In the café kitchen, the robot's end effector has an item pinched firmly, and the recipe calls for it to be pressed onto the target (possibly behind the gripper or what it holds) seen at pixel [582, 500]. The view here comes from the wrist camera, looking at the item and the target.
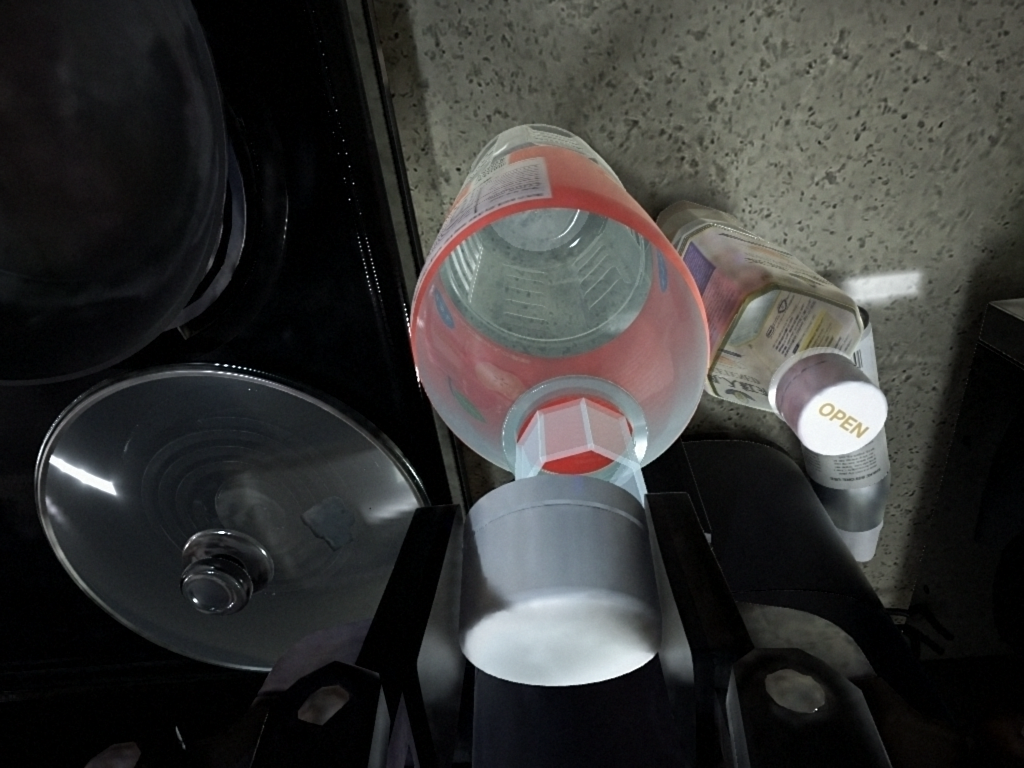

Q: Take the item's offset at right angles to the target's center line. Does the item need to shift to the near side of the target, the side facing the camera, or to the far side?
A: far
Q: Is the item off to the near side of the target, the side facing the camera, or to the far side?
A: near
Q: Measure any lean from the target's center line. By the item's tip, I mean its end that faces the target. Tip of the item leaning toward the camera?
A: Yes
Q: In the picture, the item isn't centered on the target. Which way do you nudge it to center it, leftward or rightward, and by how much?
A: Rightward, 5.5 mm
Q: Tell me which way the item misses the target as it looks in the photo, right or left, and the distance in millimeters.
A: Left, 5.5 millimeters
